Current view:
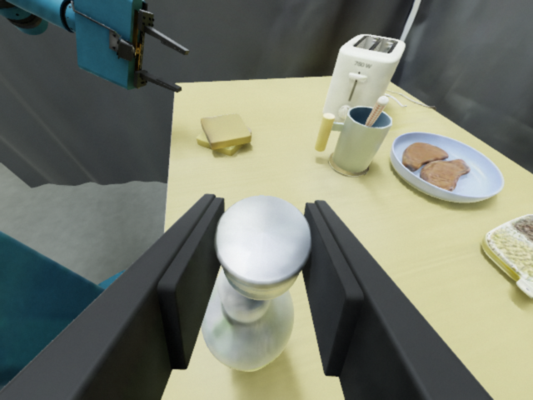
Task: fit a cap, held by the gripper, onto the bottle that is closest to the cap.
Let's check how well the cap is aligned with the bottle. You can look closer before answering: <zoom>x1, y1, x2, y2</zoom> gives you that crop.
<zoom>200, 190, 350, 340</zoom>
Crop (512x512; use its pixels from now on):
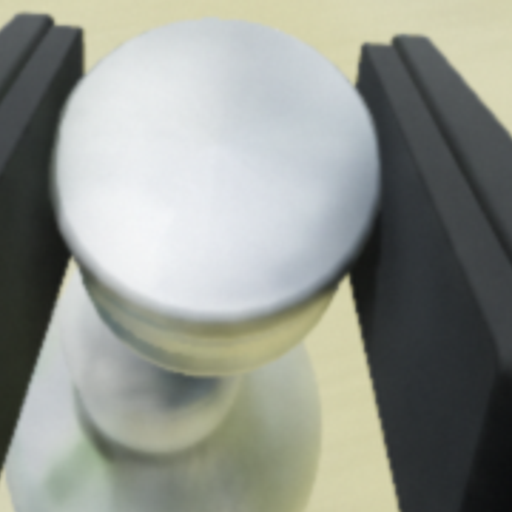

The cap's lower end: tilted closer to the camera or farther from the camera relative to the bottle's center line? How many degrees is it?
farther, 5°

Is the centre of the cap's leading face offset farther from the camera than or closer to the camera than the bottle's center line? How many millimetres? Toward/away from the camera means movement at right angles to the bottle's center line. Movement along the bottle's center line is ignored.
closer, 0.9 mm

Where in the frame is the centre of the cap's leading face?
[211, 235]

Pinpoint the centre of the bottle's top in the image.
[156, 313]

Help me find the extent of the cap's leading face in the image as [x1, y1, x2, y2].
[79, 120, 341, 378]

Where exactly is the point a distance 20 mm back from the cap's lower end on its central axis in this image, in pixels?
[217, 157]

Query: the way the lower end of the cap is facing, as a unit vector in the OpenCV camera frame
[-0.04, 0.58, 0.82]

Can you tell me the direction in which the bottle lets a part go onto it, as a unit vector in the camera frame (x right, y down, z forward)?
[-0.05, 0.64, 0.77]

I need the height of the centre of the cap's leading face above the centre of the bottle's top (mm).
27.5 mm

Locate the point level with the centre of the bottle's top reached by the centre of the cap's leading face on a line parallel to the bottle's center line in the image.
[205, 318]

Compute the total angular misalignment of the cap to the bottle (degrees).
5°
